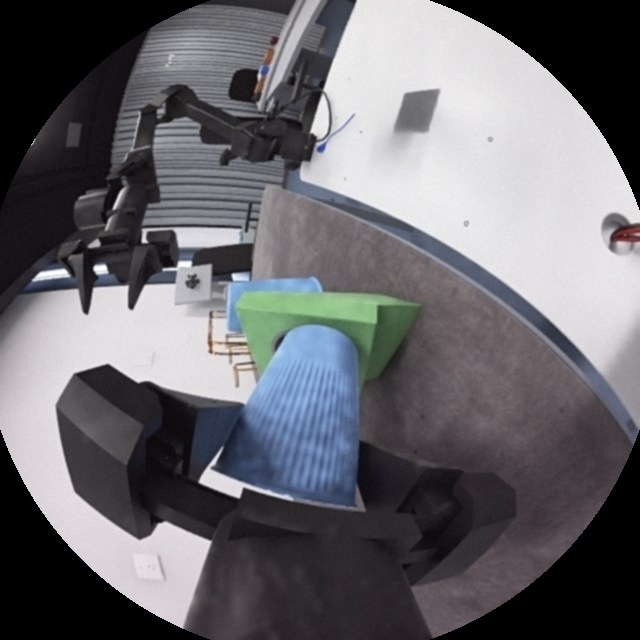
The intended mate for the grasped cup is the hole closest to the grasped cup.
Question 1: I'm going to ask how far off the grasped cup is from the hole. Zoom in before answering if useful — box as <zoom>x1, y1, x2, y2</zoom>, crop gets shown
<zoom>180, 260, 480, 560</zoom>
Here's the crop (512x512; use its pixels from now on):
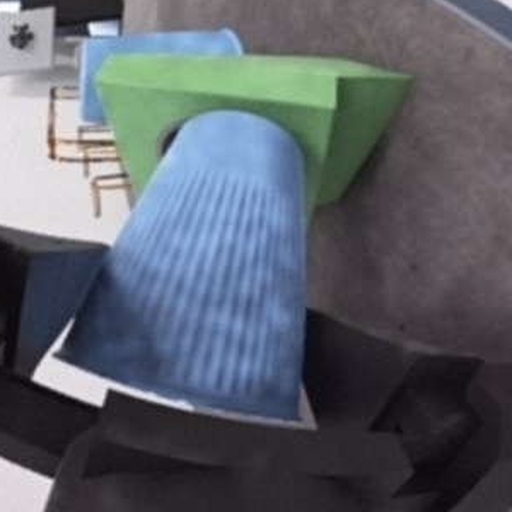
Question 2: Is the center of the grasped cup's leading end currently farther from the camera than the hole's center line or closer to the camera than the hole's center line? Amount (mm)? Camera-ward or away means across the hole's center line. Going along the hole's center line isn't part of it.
22.4 mm closer
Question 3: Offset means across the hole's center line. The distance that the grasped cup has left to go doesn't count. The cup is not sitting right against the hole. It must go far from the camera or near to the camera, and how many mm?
Far from the camera, by 22.4 mm.
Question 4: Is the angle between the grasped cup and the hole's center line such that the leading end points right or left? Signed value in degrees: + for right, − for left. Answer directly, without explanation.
0
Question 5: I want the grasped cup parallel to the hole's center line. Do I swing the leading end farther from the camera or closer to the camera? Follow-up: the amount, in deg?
0°
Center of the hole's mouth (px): (221, 165)
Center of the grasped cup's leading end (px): (239, 153)
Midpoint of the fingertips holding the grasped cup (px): (207, 287)
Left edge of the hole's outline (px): (161, 149)
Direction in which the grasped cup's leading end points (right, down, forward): [0.20, -0.69, 0.70]
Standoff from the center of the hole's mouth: 6.7 mm
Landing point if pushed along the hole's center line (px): (242, 142)
